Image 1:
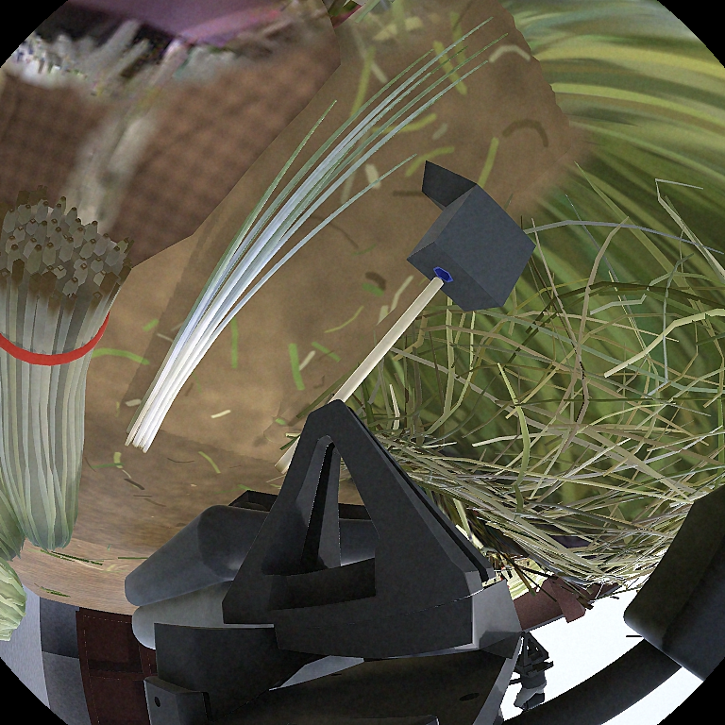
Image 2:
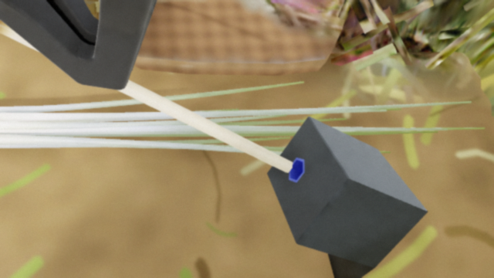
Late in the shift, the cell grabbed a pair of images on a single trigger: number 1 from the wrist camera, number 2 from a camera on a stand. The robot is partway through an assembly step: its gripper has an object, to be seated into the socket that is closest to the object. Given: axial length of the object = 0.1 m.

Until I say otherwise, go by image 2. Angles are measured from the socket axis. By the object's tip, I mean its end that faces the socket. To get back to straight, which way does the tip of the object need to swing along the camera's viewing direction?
Away from the camera
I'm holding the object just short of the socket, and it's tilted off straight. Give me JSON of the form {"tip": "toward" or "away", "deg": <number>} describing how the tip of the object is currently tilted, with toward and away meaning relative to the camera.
{"tip": "toward", "deg": 4}
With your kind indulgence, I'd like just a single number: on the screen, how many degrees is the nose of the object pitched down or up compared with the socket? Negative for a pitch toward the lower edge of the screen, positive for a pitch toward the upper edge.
-4°
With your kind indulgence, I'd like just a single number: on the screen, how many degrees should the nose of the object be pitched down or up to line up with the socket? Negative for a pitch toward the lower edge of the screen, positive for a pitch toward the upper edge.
+4°
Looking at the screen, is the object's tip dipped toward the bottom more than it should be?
Yes
